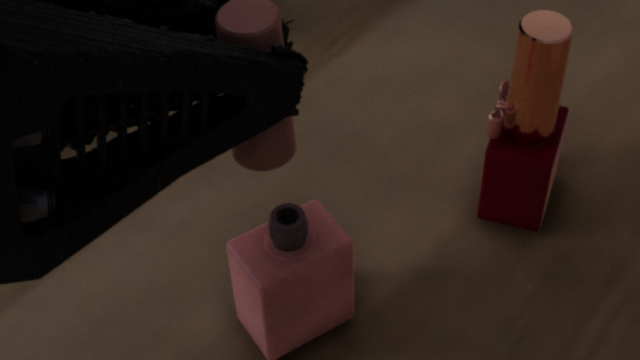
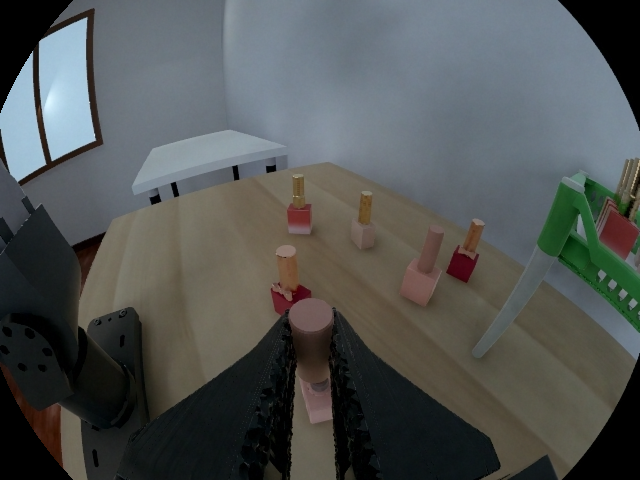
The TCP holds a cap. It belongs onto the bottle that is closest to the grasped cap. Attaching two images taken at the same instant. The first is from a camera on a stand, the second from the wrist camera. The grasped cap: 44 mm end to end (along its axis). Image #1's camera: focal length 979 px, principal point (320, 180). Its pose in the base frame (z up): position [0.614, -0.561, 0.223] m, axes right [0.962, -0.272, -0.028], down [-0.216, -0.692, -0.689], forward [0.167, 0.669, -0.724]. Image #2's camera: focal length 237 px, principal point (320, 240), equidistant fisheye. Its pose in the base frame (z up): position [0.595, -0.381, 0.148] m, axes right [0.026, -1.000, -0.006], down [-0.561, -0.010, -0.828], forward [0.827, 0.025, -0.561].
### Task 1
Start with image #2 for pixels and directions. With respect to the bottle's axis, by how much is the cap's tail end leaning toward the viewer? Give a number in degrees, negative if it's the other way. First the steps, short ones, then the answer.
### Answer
If it were straight, the cap would be seen about 25° from end-on
It's seen about 24° from end-on
Its tail end leans 25 - 24 = 1° toward the viewer, so its leading end points away from the viewer
=> 1

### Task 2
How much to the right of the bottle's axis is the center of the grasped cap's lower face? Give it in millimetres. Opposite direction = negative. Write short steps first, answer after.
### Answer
Leading end at (313, 367), bottle at (319, 379)
Gap along the axis ≈ 26.5 mm
Pushed straight on, it lands at (315, 385)
Its miss has a component of 4.6 px to the left
Scale that way ≈ 1.75 px/mm
Offset = 4.6 / 1.75 = 2.6 mm
=> -2.6

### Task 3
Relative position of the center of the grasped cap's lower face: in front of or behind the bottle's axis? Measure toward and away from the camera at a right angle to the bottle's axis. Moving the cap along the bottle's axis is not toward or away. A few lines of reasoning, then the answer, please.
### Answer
Image #2: leading end at (313, 367), bottle at (319, 379)
Image #1: leading end at (264, 147), bottle at (287, 216)
Let g be the gap along the axis, d the offset away from image #2's camera, and s the offset to the right in image #2
s ≈ -2.6 mm
In image #2 it looks 6.1 mm out along the axis: 0.38 g + 0.93 d + 0.02 s = 6.1
In image #1 it looks 18.7 mm out along the axis: 0.66 g + 0.2 d - 0.72 s = 18.7
Solving: g = 26.8 mm, d = -4.3 mm
=> in front

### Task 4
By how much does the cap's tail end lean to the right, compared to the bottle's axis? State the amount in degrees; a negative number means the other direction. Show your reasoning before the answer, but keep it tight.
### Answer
Leading end at (313, 367)
30 mm back along its center line: (312, 335)
If it were straight, that would be at (311, 334)
The difference has a component of 0.3 px to the right
At about 2.64 px/mm, that's 0.3 / 2.64 = 0.1 mm
Its tail end leans asin(0.1 / 30) = 0° that way
=> 0
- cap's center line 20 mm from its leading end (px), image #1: (257, 91)
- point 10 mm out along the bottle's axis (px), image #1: (285, 192)
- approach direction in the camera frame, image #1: [0.03, 0.69, 0.72]
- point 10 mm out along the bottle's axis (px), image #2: (319, 372)
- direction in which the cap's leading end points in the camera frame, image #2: [0.00, 0.82, 0.58]
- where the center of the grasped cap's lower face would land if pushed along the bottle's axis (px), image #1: (270, 213)

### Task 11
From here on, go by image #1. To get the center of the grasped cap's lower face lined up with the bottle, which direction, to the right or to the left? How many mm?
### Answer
right, 4.8 mm

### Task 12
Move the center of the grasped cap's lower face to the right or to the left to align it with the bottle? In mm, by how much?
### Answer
right, 4.8 mm
